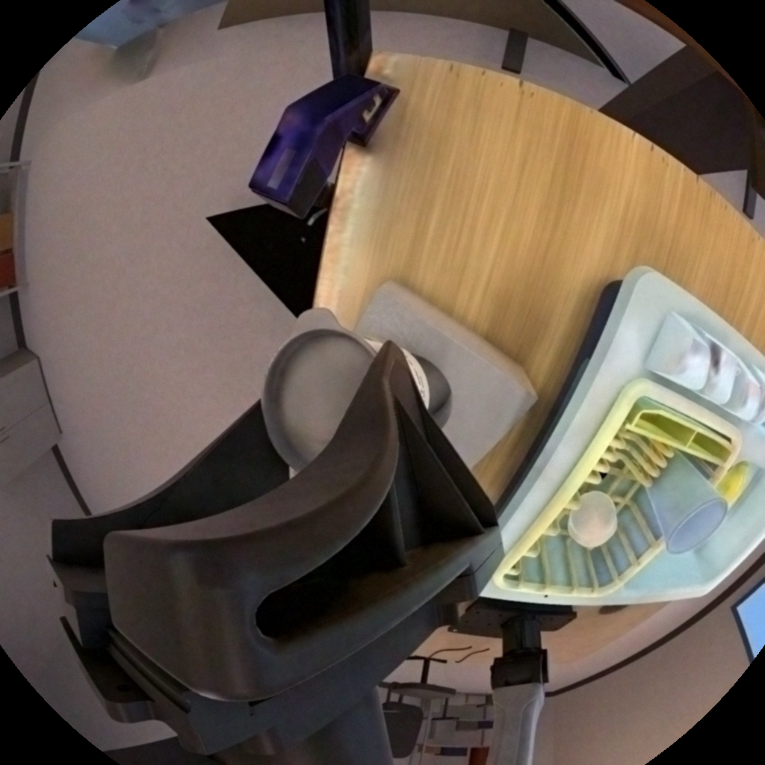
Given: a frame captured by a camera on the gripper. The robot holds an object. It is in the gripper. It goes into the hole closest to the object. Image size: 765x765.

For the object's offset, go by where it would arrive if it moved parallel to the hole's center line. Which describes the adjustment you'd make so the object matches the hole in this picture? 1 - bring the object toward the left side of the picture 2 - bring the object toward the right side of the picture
2
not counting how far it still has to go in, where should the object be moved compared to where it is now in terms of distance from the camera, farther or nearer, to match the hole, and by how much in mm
farther, 7 mm
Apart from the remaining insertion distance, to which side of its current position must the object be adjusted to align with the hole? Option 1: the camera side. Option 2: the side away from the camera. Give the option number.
2
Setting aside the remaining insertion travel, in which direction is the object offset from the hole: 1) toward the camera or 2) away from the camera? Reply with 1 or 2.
1
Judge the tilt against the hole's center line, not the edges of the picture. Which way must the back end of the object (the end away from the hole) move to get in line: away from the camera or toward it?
Away from the camera
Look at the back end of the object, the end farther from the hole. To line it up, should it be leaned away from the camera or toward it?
Away
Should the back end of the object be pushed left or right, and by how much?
Right, 18°
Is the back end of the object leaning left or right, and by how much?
Left, 18°
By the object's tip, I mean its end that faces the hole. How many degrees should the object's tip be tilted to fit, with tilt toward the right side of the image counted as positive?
-18°
